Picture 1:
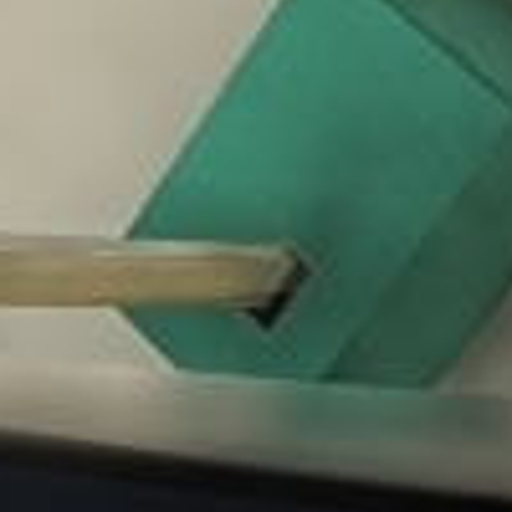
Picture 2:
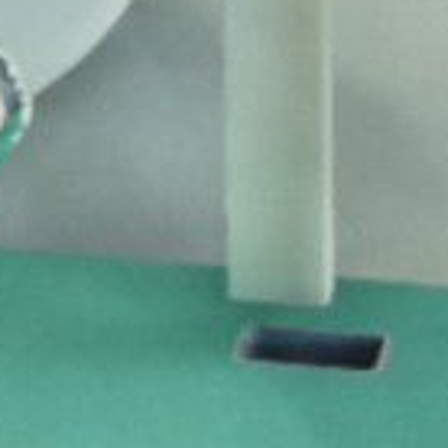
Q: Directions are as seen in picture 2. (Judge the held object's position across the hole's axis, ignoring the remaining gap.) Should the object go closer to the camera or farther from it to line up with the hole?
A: Closer
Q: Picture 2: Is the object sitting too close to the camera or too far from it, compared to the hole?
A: Too far
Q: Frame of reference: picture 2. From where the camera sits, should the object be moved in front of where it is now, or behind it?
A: in front
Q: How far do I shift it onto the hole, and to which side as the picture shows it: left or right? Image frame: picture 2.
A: 2.4 mm to the right
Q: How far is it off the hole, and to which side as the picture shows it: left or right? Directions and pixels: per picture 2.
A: 2.4 mm to the left
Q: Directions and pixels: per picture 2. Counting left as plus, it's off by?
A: 2.4 mm
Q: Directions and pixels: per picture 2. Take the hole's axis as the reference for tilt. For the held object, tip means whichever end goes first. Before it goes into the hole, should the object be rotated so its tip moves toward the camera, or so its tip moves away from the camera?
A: It should be rotated so its tip moves toward the camera.
